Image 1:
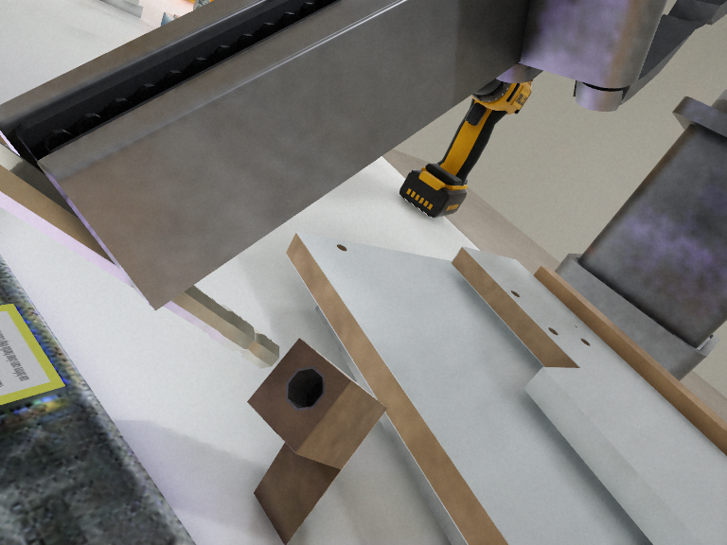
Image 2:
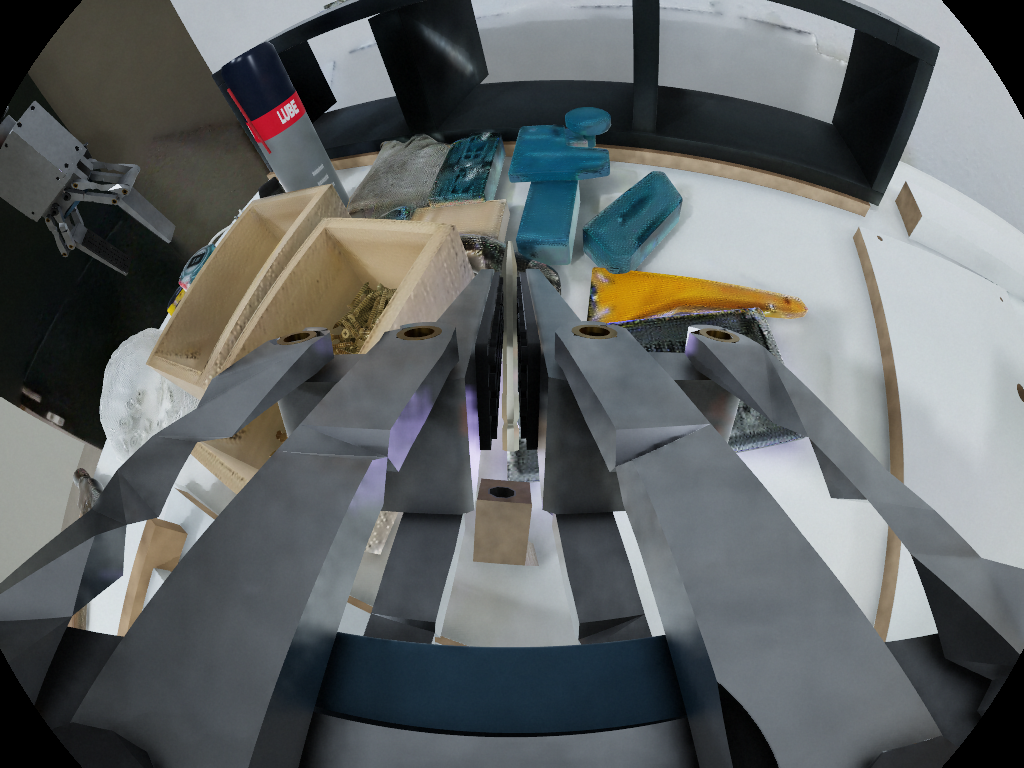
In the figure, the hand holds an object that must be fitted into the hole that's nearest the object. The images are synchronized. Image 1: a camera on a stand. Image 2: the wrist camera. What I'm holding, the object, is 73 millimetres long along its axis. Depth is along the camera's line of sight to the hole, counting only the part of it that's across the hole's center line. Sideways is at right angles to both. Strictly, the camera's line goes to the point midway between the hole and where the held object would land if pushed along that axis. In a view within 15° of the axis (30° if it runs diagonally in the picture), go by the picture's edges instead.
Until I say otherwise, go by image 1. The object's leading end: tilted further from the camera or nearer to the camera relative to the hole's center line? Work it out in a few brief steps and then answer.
Leading end at (266, 354)
50 mm back along its center line: (88, 234)
If it were straight, that would be at (67, 225)
The difference has a component of 20.1 px nearer to the camera
At about 4.28 px/mm, that's 20.1 / 4.28 = 4.7 mm
Its back end leans asin(4.7 / 50) = 5° that way, so its leading end points further from the camera
=> further
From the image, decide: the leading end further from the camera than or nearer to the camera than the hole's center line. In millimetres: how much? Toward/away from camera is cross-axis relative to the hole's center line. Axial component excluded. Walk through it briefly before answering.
Image 1: leading end at (266, 354), hole at (305, 388)
Image 2: leading end at (510, 448), hole at (501, 492)
Let g be the gap along the axis, d the offset away from image 1's camera, and s the offset downward in image 1
s ≈ -1.8 mm
In image 1 it looks 10.8 mm out along the axis: 0.52 g + 0.85 d + 0.01 s = 10.8
In image 2 it looks 15.9 mm out along the axis: 0.91 g + 0.06 d + 0.41 s = 15.9
Solving: g = 18.2 mm, d = 1.6 mm
=> 1.6 mm further
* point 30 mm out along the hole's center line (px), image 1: (235, 345)
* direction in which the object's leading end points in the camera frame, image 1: [0.27, 0.45, 0.85]
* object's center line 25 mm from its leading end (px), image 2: (510, 380)
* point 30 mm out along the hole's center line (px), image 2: (508, 415)
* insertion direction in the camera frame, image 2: [-0.09, 0.99, 0.15]
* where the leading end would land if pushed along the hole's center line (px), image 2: (506, 494)
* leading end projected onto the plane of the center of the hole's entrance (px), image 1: (304, 378)
